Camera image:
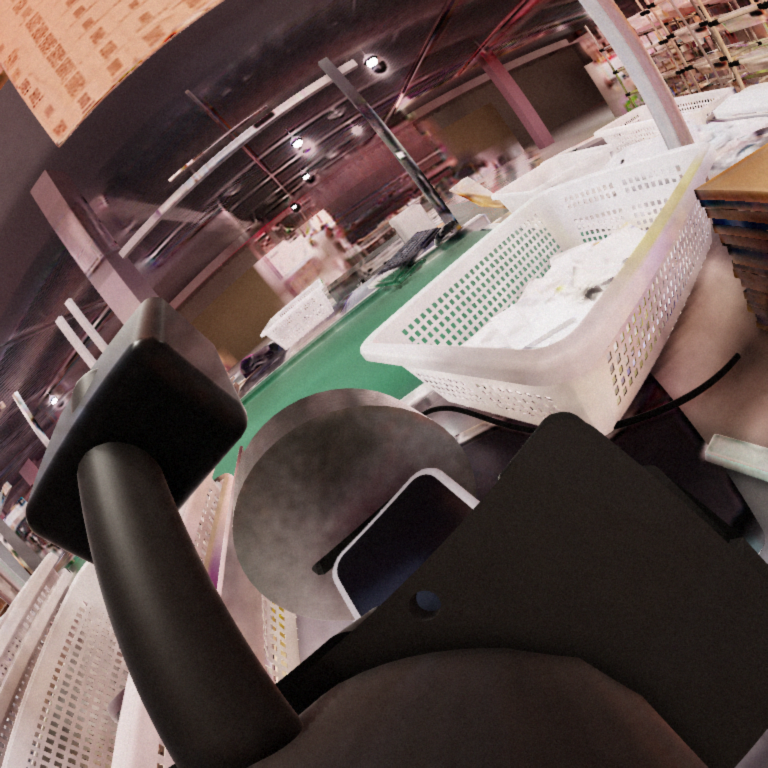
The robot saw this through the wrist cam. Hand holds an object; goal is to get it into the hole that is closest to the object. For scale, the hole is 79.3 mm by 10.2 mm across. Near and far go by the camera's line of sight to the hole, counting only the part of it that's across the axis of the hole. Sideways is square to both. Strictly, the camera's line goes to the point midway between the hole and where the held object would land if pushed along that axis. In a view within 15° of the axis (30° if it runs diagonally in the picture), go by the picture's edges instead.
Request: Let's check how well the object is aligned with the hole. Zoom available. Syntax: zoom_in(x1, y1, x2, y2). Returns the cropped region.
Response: zoom_in(230, 350, 530, 650)
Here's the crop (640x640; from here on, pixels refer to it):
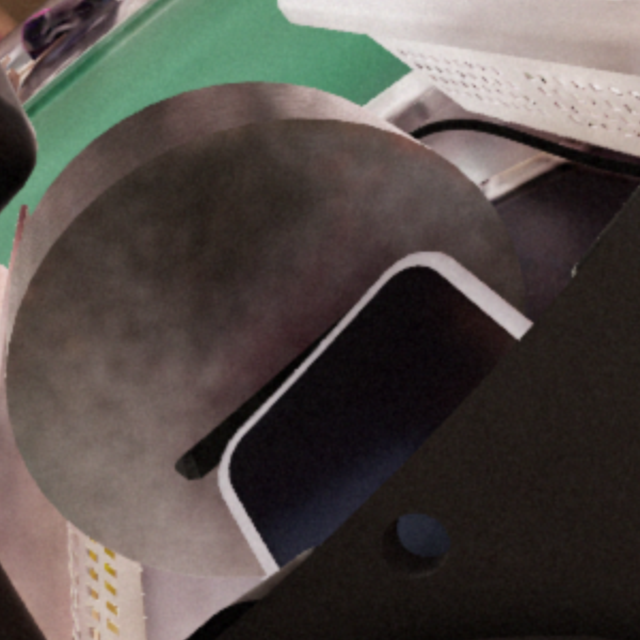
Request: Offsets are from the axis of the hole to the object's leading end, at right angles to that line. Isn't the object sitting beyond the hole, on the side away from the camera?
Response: No
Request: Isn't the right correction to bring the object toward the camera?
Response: No
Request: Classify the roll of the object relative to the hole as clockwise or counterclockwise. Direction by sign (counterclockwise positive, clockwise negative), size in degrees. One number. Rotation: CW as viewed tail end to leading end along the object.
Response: 6
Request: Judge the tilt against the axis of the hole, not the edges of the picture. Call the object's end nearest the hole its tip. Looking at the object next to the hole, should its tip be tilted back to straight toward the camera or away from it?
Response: Its tip should be tilted back away from the camera.
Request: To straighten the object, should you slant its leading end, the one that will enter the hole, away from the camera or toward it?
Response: away
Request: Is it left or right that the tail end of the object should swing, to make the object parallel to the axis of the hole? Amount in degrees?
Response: 4° left
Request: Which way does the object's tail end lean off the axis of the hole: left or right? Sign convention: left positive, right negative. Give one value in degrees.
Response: -4
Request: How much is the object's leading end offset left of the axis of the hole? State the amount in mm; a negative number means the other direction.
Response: -10
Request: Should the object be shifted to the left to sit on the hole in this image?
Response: Yes
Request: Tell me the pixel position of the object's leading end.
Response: (318, 358)
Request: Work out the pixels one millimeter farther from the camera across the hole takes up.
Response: 3.0
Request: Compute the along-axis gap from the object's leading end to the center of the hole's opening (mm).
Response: 18
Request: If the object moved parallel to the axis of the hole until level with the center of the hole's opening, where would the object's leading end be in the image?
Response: (296, 324)
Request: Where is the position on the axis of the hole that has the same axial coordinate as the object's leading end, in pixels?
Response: (308, 422)
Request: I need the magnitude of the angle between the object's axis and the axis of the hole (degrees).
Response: 10
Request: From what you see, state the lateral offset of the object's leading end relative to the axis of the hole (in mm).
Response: 19
